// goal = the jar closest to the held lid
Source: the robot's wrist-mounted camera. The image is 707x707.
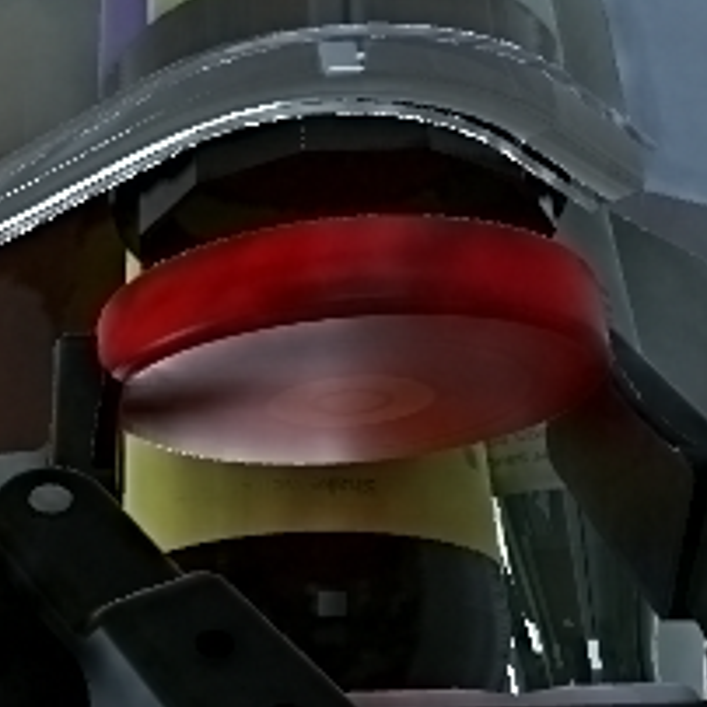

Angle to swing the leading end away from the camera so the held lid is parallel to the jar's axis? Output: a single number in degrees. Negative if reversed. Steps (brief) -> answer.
Leading end at (341, 320)
10 mm back along its center line: (349, 394)
If it were straight, that would be at (348, 393)
The difference has a component of 1.6 px away from the camera
At about 2.83 px/mm, that's 1.6 / 2.83 = 0.6 mm
Its rear end leans asin(0.6 / 10) = 3° that way, so its leading end points towards the camera
So: +3
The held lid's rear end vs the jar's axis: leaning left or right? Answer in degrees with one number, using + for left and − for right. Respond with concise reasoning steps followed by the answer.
Leading end at (341, 320)
10 mm back along its center line: (349, 394)
If it were straight, that would be at (348, 393)
The difference has a component of 1.1 px right
At about 7.98 px/mm, that's 1.1 / 7.98 = 0.1 mm
Its rear end leans asin(0.1 / 10) = 1° that way, so its leading end points left
So: -1
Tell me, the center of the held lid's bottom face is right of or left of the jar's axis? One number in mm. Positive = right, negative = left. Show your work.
Leading end at (341, 320), jar at (340, 260)
Gap along the axis ≈ 11.3 mm
Pushed straight on, it lands at (333, 244)
Its miss has a component of 5.8 px left
Scale that way ≈ 7.36 px/mm
Offset = 5.8 / 7.36 = 0.8 mm
So: -0.8
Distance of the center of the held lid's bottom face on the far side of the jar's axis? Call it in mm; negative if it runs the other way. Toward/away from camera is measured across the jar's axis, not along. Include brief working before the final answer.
Leading end at (341, 320), jar at (340, 260)
Gap along the axis ≈ 11.3 mm
Pushed straight on, it lands at (333, 244)
Its miss has a component of 15.7 px towards the camera
Scale that way ≈ 3.32 px/mm
Offset = 15.7 / 3.32 = 4.7 mm
So: -4.7
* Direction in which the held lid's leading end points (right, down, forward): [-0.02, -0.88, 0.48]
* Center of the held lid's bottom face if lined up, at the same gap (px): (348, 334)
